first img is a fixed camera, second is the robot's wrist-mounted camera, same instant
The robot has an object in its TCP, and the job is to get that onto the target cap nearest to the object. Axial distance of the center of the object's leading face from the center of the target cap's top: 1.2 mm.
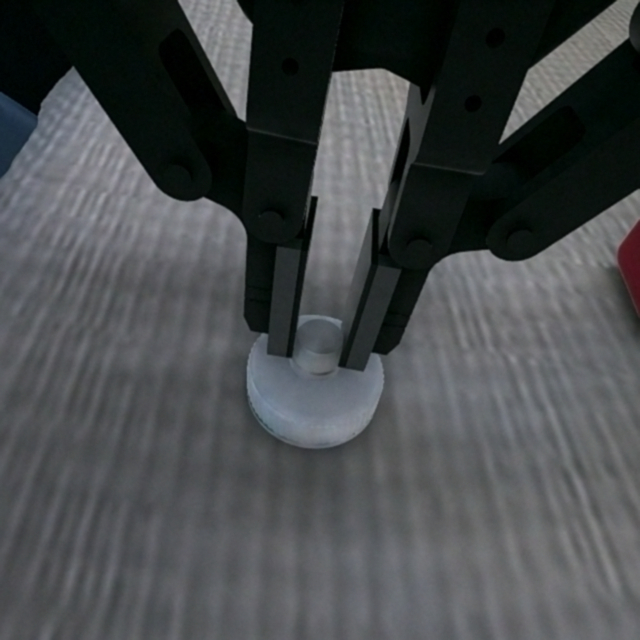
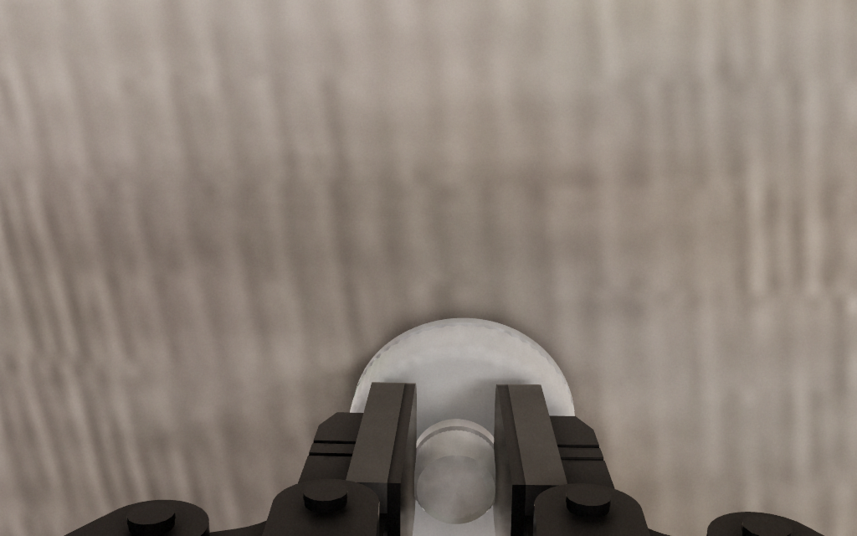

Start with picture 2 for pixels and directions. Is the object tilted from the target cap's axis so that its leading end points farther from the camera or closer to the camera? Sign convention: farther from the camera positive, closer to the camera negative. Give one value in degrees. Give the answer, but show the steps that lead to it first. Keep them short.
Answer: If it were straight, the object would be seen about 29° from end-on
It's seen about 28° from end-on
Its back end leans 29 - 28 = 1° closer to the camera, so its leading end points farther from the camera
=> 1

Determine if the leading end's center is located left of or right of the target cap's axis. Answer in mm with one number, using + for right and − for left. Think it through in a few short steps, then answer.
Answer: Leading end at (456, 458), target cap at (460, 455)
Gap along the axis ≈ 1.2 mm
Pushed straight on, it lands at (456, 454)
Its miss has a component of 3.9 px left
Scale that way ≈ 6.17 px/mm
Offset = 3.9 / 6.17 = 0.6 mm
=> -0.6

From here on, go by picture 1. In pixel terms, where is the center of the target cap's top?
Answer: (317, 363)

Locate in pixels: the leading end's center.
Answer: (315, 360)

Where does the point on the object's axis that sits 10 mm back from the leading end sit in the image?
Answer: (320, 337)

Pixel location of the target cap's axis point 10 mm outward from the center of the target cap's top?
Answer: (321, 341)

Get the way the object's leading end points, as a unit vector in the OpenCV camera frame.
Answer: [-0.13, 0.66, 0.74]

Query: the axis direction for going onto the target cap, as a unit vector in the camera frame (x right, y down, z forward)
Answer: [-0.12, 0.65, 0.75]

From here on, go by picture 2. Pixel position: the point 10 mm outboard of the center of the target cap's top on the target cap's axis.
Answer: (458, 487)

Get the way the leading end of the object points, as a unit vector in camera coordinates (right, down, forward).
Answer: [0.04, -0.30, 0.95]

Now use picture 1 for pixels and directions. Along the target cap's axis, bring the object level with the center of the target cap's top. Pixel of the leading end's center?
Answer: (314, 363)
